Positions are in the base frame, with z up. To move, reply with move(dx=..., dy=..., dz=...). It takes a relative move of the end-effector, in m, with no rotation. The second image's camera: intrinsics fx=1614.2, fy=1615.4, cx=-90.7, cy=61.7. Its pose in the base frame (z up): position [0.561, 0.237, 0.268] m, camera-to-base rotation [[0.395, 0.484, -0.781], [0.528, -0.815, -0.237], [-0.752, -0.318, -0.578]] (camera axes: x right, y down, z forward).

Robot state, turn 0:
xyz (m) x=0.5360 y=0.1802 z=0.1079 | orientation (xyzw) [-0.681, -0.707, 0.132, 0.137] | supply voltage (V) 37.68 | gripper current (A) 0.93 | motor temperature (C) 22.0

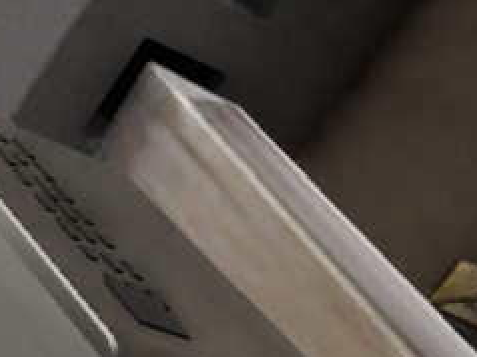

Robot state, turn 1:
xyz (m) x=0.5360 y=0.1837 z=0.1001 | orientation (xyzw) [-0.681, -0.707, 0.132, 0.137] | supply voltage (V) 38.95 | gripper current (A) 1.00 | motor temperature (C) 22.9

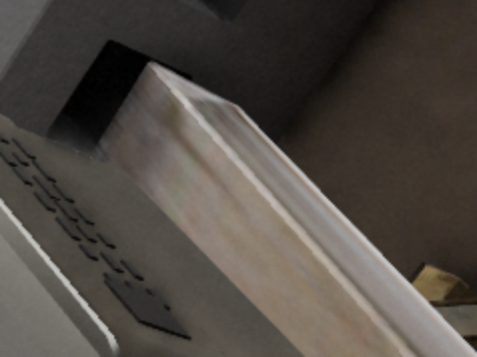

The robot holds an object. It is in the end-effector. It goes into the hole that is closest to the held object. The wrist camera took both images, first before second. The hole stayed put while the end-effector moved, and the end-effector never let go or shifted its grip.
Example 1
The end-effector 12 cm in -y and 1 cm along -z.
move(dx=0.0000, dy=-0.1200, dz=-0.0100)
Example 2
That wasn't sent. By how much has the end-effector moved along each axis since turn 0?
x=0.0000 y=0.0035 z=-0.0078
